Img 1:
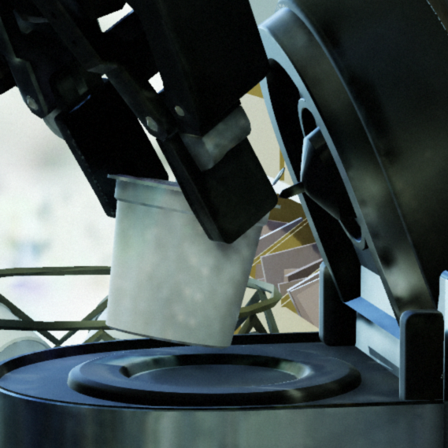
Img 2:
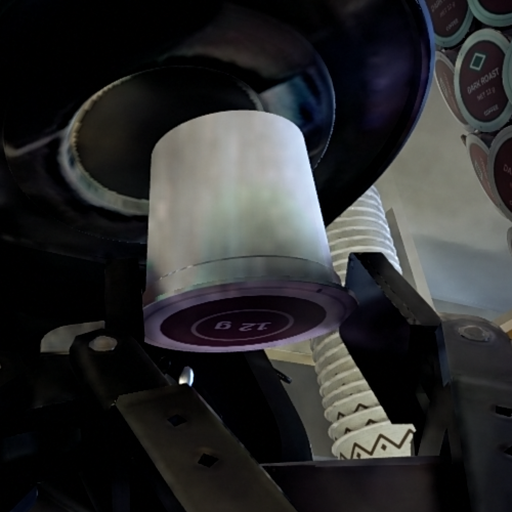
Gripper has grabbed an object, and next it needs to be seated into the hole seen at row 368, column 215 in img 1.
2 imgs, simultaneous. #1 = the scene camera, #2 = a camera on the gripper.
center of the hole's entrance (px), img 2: (168, 151)
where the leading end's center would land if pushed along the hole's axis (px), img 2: (221, 126)
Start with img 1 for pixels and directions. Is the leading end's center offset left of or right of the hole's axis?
left
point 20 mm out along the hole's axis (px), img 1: (215, 300)
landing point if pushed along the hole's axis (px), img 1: (167, 365)
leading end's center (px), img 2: (226, 151)
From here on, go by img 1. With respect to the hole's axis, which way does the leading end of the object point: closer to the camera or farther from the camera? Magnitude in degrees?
closer, 5 degrees
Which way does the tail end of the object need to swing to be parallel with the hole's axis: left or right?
left
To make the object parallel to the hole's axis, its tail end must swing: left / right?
left
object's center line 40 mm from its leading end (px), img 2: (240, 305)
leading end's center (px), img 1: (167, 337)
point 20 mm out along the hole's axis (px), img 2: (176, 212)
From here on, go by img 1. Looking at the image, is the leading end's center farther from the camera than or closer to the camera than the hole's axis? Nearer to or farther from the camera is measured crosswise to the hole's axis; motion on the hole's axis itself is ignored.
farther
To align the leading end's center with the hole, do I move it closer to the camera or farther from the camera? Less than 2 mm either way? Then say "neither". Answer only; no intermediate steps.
closer
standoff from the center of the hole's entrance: 8 mm
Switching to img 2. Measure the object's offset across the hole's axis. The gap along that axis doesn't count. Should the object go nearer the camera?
No
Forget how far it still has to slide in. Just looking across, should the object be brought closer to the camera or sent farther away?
farther away
